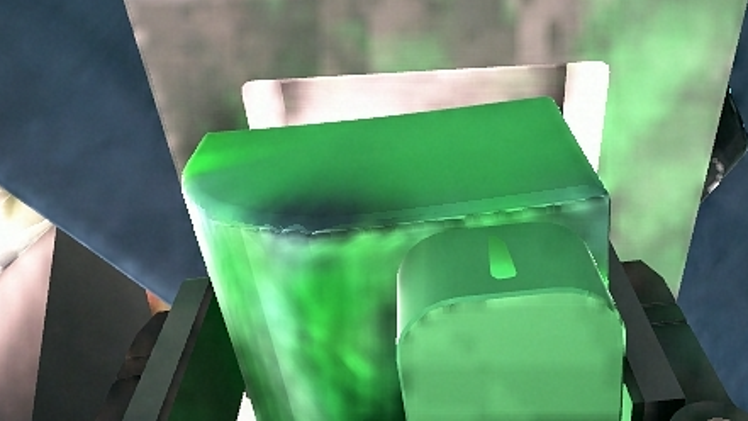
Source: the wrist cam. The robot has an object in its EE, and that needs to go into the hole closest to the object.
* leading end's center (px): [399, 270]
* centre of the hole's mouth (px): [431, 231]
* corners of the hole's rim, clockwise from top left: [239, 81], [610, 60], [575, 343], [300, 356]
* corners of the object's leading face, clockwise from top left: [202, 130], [553, 92], [556, 381], [281, 406]
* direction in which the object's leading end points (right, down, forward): [-0.01, -0.45, 0.89]
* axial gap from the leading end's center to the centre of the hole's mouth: 7 mm
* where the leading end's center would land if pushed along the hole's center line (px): [399, 246]
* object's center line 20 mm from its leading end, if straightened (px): [399, 347]
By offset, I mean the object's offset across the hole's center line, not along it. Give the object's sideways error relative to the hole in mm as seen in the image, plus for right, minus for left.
-7 mm
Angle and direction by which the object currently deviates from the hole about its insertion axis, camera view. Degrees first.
3° counterclockwise
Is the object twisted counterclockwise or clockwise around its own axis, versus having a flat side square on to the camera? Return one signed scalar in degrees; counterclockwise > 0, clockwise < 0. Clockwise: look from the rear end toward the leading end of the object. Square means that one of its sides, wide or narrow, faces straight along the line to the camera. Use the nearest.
+7
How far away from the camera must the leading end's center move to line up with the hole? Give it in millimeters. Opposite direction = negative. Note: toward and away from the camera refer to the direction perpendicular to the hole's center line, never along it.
-4
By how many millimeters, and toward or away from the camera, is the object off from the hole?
4 mm away from the camera.
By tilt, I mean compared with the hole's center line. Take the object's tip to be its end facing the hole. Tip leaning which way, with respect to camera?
Away from the camera.
